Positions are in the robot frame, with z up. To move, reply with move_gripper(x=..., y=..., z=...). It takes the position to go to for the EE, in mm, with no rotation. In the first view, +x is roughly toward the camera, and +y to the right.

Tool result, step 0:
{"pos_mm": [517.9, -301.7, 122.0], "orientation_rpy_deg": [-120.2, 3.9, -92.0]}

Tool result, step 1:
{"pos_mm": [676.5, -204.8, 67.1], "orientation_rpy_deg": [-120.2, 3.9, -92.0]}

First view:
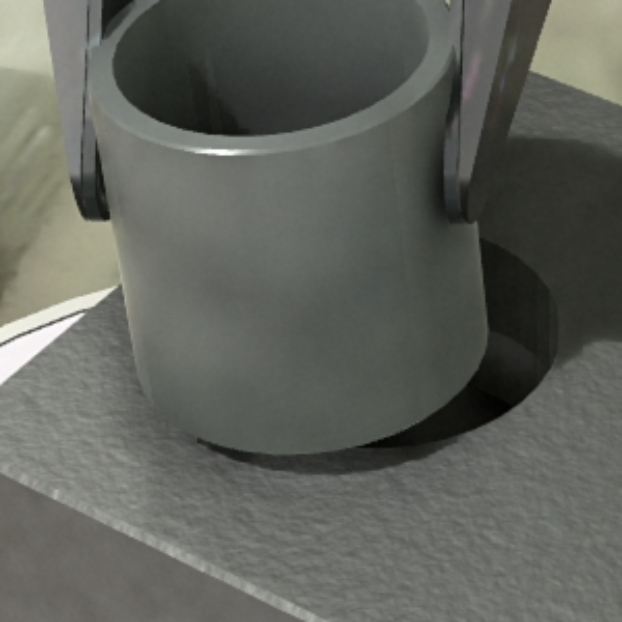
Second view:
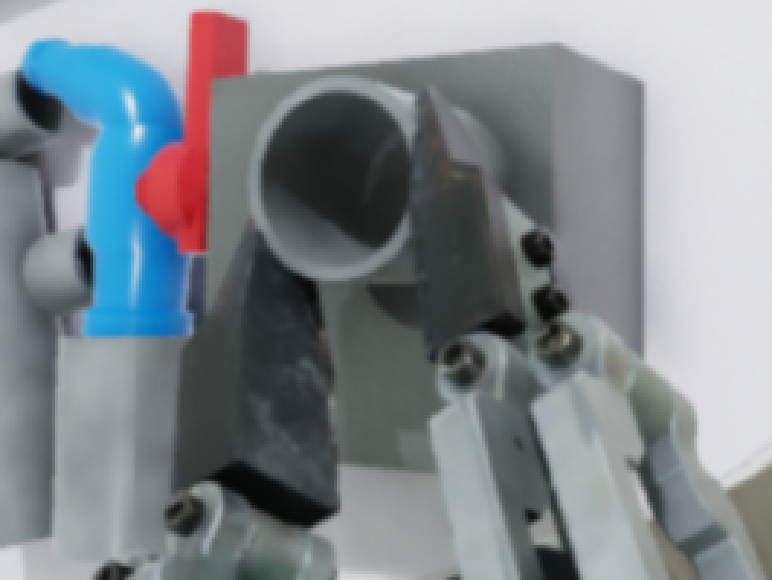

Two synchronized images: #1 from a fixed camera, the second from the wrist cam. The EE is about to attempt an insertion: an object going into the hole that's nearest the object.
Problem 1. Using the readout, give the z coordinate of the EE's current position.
67.1 mm

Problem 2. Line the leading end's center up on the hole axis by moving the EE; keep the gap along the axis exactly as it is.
move_gripper(x=670.1, y=-198.9, z=67.1)

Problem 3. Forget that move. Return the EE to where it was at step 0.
move_gripper(x=517.9, y=-301.7, z=122.0)
